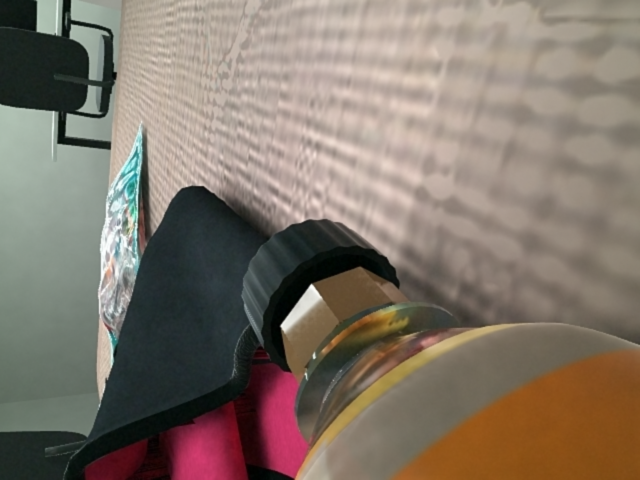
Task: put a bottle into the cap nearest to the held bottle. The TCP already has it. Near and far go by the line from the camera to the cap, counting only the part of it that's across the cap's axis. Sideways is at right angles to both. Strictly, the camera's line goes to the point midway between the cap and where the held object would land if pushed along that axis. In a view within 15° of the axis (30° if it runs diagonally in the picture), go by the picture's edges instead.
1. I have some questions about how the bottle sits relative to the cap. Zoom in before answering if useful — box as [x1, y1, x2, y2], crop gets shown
[210, 160, 530, 480]
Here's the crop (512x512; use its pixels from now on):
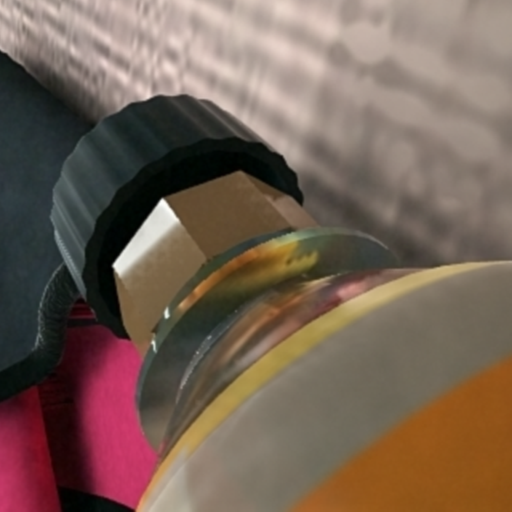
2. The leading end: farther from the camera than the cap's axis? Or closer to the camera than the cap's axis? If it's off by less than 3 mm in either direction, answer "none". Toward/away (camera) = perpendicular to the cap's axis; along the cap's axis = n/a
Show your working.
Leading end at (208, 260), cap at (199, 247)
Gap along the axis ≈ 2.7 mm
Pushed straight in, it lands at (199, 248)
Its miss has a component of 1.1 px farther from the camera
Scale that way ≈ 5.63 px/mm
Offset = 1.1 / 5.63 = 0.2 mm
=> none
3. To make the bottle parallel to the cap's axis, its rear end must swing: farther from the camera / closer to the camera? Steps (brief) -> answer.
If it were straight, the bottle would be seen about 46° from end-on
It's seen about 48° from end-on
Its rear end leans 48 - 46 = 2° farther from the camera, so its leading end points closer to the camera
=> Closer
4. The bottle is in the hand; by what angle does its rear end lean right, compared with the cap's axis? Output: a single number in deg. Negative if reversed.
-2
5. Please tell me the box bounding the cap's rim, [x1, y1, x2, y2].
[98, 151, 291, 334]
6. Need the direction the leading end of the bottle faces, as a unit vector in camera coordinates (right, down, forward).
[-0.41, -0.48, 0.78]
